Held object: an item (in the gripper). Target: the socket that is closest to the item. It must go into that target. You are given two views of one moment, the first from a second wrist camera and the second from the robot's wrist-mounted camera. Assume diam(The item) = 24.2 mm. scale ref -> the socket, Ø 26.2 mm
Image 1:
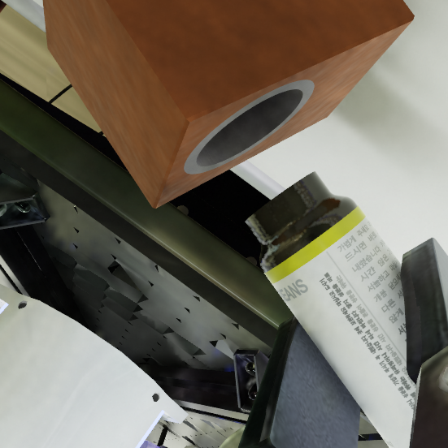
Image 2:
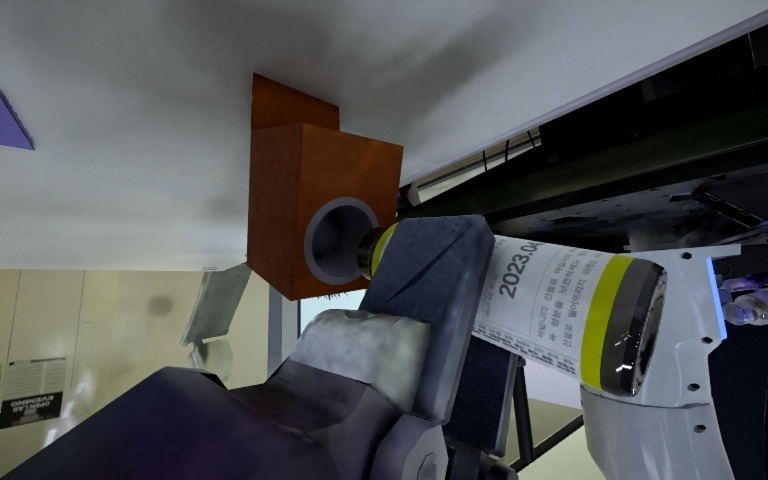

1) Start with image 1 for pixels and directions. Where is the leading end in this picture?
[280, 196]
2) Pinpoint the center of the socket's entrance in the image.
[250, 129]
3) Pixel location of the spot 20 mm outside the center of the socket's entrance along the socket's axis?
[305, 209]
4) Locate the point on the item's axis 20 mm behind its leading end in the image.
[336, 274]
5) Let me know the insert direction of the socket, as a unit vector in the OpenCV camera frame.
[-0.56, -0.82, 0.07]
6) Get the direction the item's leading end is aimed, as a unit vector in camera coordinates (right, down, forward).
[-0.59, -0.81, 0.03]
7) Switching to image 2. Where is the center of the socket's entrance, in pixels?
[345, 241]
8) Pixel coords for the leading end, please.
[379, 253]
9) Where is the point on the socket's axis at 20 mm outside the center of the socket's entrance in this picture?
[380, 255]
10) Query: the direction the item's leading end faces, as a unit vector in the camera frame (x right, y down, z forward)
[-0.66, -0.16, 0.73]
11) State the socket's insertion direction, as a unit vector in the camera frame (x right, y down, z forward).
[-0.64, -0.20, 0.74]
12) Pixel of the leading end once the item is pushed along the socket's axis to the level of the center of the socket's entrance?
[353, 244]
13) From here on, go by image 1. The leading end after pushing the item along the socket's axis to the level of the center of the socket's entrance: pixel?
[241, 139]
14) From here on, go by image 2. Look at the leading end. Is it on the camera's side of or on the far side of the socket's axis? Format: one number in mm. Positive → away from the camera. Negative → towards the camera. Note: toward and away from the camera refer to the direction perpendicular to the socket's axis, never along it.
4.0
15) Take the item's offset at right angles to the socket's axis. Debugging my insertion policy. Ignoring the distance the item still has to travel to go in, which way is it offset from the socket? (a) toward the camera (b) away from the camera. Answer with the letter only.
b
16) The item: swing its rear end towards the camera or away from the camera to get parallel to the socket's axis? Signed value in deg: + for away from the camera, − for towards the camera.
0
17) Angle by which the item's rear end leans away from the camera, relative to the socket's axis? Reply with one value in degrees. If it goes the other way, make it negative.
0
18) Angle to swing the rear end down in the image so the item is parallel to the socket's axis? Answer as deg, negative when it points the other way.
3
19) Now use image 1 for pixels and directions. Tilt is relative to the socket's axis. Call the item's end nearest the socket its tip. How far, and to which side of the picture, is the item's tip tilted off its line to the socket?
2° to the left
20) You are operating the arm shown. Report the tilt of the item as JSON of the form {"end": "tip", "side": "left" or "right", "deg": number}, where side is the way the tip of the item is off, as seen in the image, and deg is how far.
{"end": "tip", "side": "left", "deg": 2}
